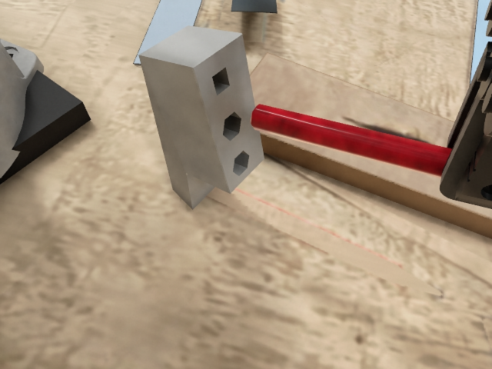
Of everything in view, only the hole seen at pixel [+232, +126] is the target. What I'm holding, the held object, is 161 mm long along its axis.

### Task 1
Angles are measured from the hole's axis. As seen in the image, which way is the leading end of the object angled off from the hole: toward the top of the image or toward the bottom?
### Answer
bottom
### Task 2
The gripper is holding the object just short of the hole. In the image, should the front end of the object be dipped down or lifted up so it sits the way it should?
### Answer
up
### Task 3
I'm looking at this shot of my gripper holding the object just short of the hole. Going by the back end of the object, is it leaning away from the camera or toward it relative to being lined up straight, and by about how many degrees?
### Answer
Away from the camera, 14°
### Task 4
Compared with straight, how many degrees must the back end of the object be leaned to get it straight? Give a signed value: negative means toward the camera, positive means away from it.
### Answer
-14°
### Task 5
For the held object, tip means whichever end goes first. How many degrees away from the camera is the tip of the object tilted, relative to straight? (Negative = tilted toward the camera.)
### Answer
-14°
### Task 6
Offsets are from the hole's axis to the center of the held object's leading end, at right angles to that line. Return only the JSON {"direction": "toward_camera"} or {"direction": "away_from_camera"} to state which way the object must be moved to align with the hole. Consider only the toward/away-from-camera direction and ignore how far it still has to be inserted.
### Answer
{"direction": "away_from_camera"}
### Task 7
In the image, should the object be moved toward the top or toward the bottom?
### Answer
Bottom
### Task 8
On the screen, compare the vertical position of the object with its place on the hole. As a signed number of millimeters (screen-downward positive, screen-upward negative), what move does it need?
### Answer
+6.3 mm
